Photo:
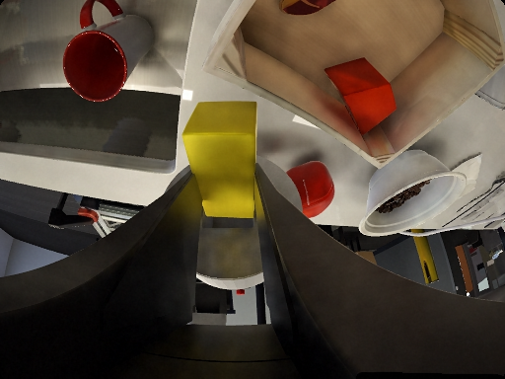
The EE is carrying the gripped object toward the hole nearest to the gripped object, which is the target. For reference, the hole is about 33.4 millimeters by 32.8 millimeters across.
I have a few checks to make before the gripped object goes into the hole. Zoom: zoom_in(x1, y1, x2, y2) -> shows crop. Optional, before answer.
zoom_in(110, 50, 320, 260)
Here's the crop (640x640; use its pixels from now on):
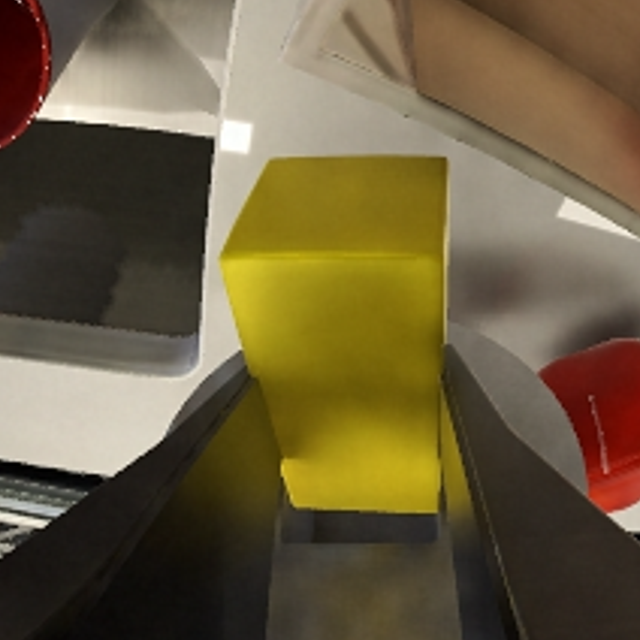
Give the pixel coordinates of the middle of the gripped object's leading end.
x=372, y=452
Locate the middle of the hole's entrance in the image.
x=361, y=474
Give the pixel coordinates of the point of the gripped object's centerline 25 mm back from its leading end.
x=360, y=368
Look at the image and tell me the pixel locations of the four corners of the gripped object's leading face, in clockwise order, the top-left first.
x=315, y=397, x=445, y=401, x=440, y=515, x=292, y=509
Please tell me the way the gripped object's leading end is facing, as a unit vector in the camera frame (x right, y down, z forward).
[0.01, 0.62, 0.78]
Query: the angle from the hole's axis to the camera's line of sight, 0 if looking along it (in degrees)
30°
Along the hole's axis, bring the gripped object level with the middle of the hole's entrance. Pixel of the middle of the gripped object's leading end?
x=375, y=472
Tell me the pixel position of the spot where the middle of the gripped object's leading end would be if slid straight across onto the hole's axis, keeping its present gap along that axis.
x=357, y=454
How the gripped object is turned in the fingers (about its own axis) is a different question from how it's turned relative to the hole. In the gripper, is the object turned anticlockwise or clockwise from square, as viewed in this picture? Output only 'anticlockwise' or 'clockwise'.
clockwise
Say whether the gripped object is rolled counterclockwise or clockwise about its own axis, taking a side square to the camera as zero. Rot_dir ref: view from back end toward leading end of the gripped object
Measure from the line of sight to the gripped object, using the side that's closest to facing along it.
Clockwise
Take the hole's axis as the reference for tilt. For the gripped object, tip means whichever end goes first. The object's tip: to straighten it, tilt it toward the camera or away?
Away, by 5°.
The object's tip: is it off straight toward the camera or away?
Toward, by 5°.
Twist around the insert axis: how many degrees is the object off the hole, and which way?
4°, clockwise
